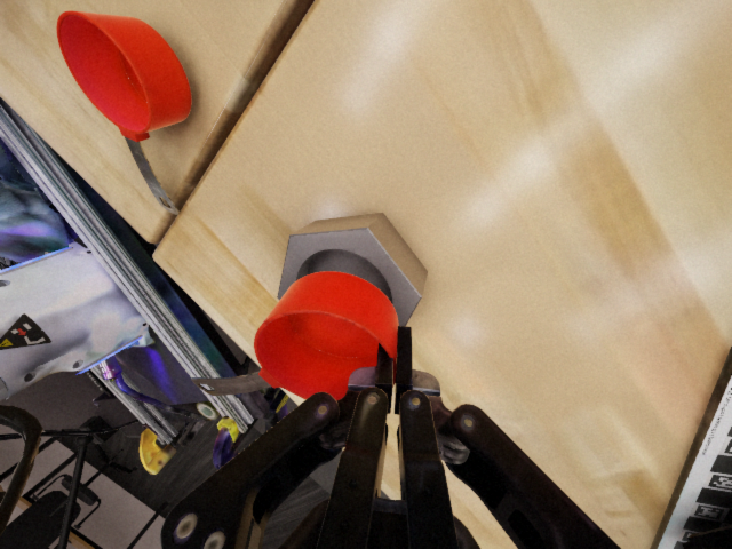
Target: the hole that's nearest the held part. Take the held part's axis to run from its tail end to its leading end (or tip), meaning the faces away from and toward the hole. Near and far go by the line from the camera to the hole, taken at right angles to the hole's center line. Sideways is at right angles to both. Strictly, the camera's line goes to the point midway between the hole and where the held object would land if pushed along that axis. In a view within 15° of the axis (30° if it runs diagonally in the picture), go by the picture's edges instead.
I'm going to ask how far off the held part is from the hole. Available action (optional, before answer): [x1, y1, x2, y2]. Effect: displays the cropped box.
[240, 230, 470, 460]
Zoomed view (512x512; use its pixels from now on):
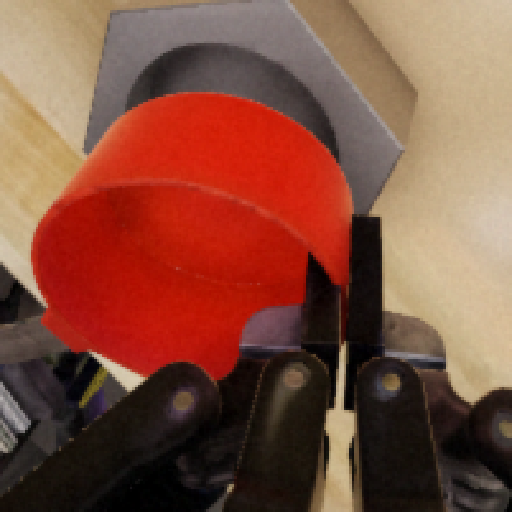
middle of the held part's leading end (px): (223, 195)
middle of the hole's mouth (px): (227, 151)
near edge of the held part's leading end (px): (285, 111)
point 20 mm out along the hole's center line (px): (201, 185)
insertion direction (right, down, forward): [0.29, -0.43, 0.85]
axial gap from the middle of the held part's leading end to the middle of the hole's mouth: 26.6 mm
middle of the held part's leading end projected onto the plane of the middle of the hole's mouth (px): (255, 147)
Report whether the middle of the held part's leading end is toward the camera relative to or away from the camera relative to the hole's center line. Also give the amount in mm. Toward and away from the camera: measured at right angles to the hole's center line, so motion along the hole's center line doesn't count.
7.6 mm toward
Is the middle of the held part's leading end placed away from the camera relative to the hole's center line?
no
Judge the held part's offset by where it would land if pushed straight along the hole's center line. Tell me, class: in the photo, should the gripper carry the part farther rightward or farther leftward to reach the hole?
It should carry it farther leftward.
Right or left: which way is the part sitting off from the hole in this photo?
right
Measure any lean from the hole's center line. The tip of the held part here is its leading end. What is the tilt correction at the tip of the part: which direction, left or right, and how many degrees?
Right, 10.6°
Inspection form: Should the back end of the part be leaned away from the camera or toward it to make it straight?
The back end should be leaned 2.6° toward the camera.
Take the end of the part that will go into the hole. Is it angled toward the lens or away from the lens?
Toward the lens
